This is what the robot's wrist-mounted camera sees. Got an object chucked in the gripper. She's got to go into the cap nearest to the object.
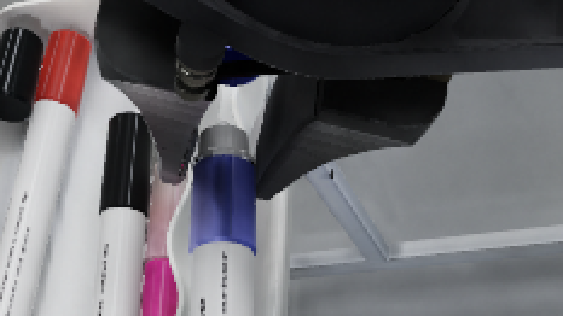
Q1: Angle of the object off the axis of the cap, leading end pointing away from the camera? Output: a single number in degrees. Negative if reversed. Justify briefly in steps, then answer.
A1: If it were straight, the object would be seen about 51° from end-on
It's seen about 58° from end-on
Its tail end leans 58 - 51 = 7° further from the camera, so its leading end points nearer to the camera
Answer: -7
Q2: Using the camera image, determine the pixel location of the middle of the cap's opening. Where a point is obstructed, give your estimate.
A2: (231, 67)
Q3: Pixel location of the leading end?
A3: (223, 122)
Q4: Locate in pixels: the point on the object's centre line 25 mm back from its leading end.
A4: (222, 205)
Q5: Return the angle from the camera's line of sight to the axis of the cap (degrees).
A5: 48
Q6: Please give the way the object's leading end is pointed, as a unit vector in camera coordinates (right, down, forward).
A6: [0.02, -0.95, 0.30]
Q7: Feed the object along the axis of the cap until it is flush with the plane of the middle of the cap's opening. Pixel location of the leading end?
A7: (231, 59)
